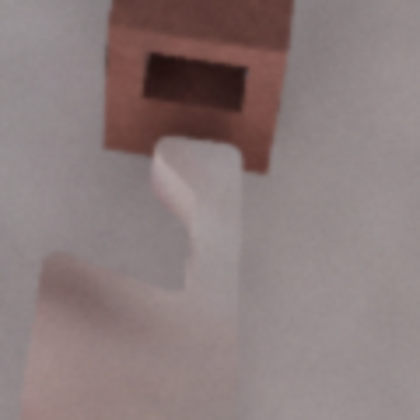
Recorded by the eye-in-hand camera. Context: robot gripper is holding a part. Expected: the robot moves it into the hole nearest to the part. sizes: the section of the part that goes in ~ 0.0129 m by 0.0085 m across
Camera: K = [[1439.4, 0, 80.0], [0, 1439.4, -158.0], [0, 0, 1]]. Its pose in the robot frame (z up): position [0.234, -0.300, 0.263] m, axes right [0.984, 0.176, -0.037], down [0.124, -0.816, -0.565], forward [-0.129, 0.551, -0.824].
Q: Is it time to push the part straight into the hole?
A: No. Swing the part's tail end 4 deg left and 3 deg away from the camera, pivoting on its leading end. Turn it 3 deg counterclockwise, as seen from its tail end. Shift the part 2.0 mm left and 9.6 mm toward the camera. Then push it straight in.
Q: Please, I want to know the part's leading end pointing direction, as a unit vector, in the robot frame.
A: [-0.08, 0.96, -0.28]
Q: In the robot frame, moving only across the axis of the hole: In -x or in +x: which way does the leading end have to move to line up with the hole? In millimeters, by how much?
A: -x, 1.6 mm
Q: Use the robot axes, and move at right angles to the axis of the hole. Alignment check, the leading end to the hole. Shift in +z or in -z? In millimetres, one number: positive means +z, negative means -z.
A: +9.4
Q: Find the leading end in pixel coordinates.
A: [195, 157]
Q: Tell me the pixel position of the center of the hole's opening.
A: [193, 82]
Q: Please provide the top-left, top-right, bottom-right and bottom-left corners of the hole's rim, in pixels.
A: [144, 51], [248, 67], [241, 112], [141, 97]
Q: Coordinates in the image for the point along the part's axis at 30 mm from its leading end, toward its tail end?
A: [186, 335]
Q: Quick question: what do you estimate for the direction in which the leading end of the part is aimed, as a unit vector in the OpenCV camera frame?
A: [0.10, -0.63, 0.77]
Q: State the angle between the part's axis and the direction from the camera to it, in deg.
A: 52 deg
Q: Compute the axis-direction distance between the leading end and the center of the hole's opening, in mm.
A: 6.5 mm
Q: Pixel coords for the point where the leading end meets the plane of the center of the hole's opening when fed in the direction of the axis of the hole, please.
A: [200, 123]
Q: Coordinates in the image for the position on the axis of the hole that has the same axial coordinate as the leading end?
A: [188, 117]
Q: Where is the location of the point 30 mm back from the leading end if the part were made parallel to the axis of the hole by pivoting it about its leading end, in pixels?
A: [168, 339]
